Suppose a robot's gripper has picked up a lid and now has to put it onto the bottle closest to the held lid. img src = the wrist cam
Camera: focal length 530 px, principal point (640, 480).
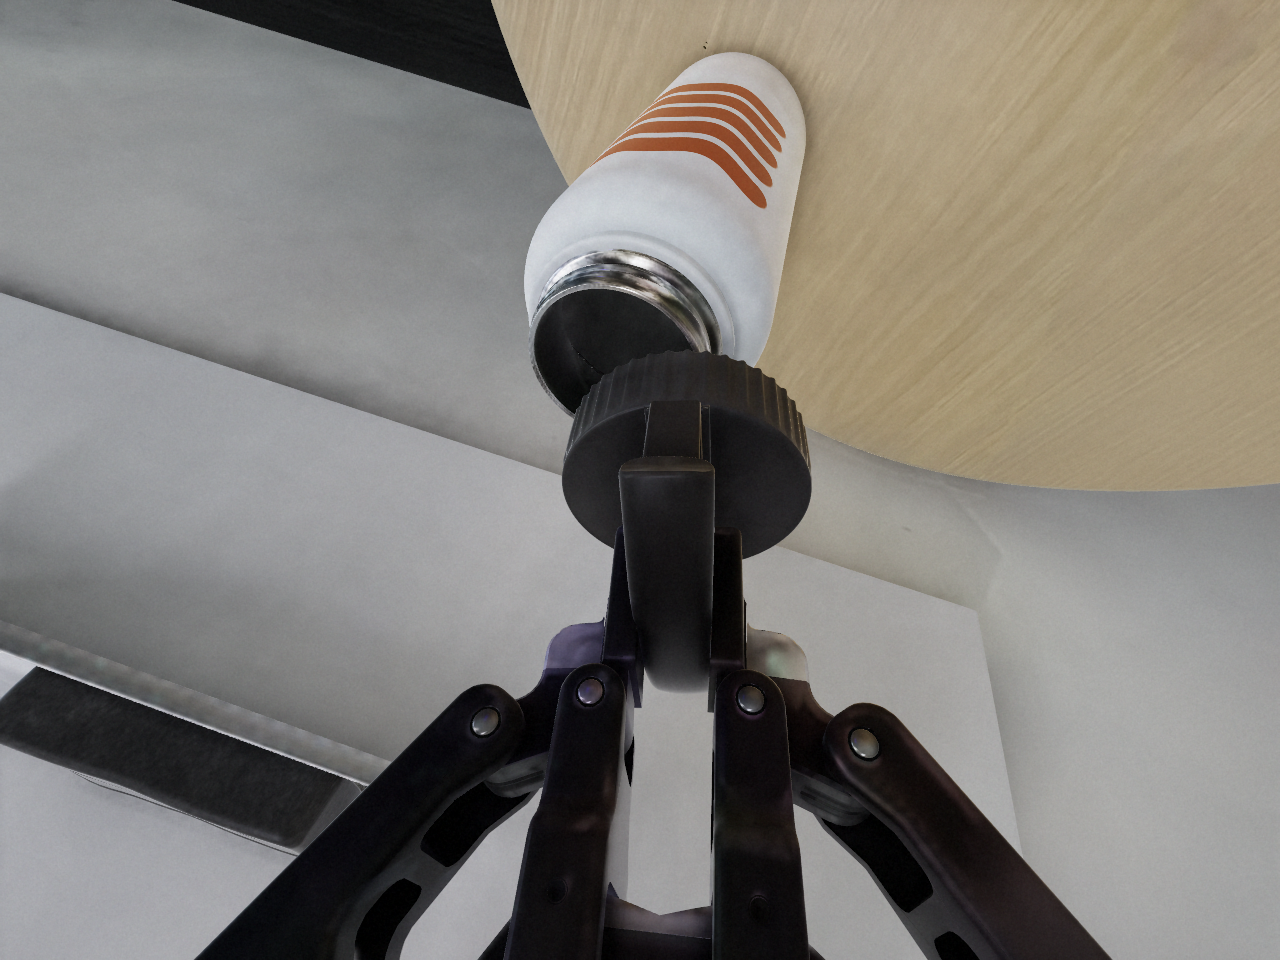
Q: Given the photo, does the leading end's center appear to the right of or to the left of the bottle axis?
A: Right
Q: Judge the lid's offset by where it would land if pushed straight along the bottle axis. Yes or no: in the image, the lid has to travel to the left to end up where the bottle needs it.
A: Yes
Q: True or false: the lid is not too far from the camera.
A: False
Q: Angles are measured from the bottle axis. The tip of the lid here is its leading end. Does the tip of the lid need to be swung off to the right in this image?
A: Yes.
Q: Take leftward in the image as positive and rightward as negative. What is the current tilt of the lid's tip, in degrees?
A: 9°
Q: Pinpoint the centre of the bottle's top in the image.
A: (613, 370)
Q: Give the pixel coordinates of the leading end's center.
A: (686, 447)
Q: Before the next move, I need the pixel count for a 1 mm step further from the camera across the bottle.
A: 2.5
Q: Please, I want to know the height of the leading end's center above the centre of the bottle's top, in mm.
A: 16.5 mm
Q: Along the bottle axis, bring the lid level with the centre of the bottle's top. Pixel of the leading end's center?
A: (696, 412)
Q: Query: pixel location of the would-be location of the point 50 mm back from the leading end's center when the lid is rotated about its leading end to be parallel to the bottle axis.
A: (643, 588)
